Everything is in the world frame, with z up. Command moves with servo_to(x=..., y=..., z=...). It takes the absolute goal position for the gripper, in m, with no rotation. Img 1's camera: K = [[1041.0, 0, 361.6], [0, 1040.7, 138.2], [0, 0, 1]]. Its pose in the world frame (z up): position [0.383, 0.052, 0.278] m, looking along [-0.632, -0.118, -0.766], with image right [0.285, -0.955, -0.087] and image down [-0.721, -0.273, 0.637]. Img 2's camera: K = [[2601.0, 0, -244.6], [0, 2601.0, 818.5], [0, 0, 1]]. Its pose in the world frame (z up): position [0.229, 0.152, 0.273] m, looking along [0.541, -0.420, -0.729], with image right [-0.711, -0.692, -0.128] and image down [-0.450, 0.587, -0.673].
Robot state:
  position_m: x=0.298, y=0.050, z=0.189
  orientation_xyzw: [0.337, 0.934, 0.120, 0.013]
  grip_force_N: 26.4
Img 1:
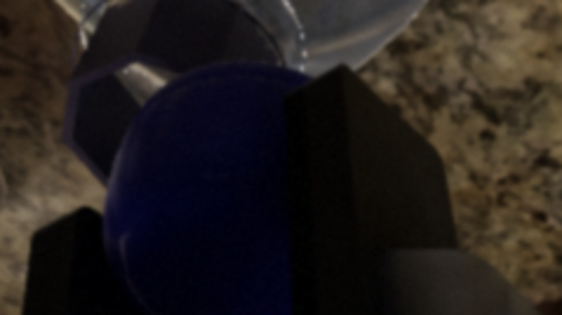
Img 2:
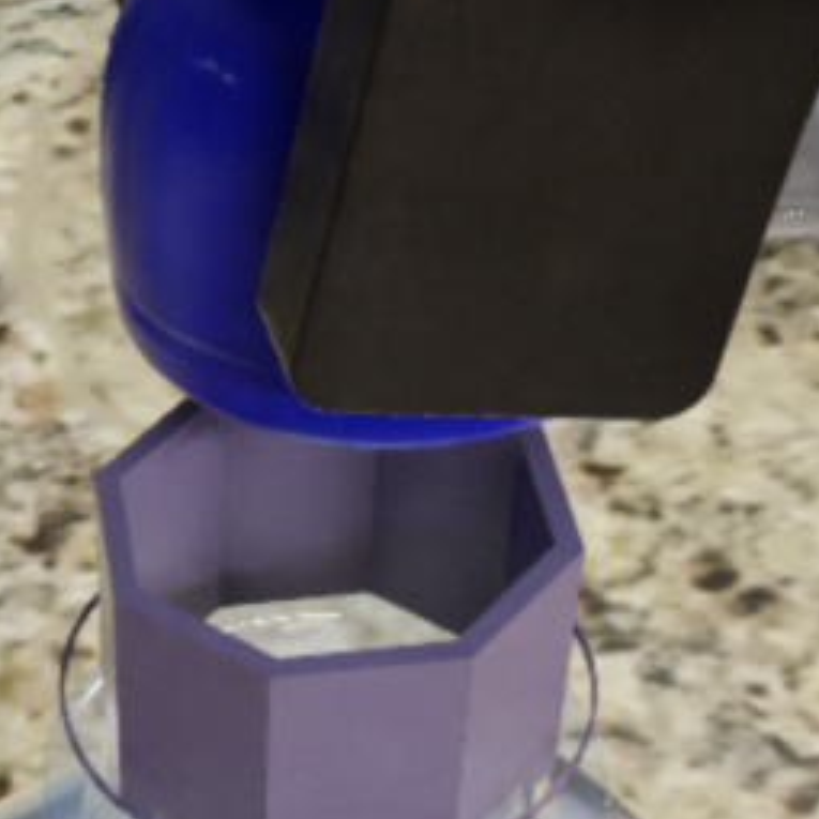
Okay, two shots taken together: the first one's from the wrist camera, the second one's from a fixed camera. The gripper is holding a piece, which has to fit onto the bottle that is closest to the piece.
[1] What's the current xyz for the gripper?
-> x=0.298, y=0.050, z=0.189
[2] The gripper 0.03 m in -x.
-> servo_to(x=0.268, y=0.050, z=0.189)
